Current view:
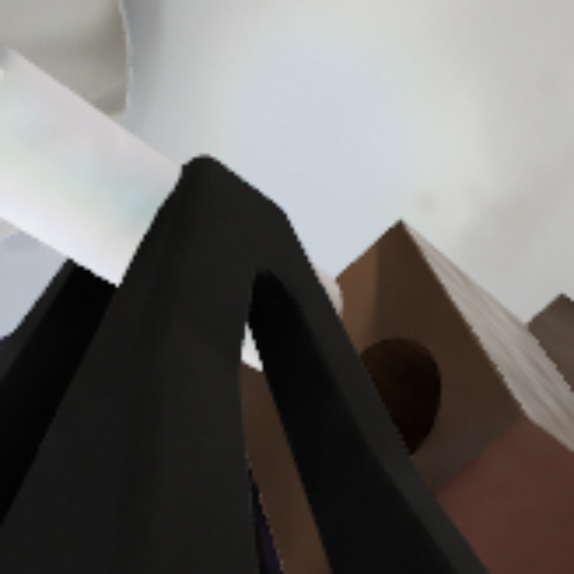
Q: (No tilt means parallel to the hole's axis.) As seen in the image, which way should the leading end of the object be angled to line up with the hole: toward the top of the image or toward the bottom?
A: bottom

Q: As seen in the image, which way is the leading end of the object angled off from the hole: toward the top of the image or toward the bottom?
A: top

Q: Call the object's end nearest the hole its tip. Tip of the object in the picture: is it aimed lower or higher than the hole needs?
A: higher

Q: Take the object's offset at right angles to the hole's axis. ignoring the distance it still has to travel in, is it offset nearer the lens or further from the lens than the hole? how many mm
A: nearer the lens, 5.7 mm

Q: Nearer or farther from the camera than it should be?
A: nearer
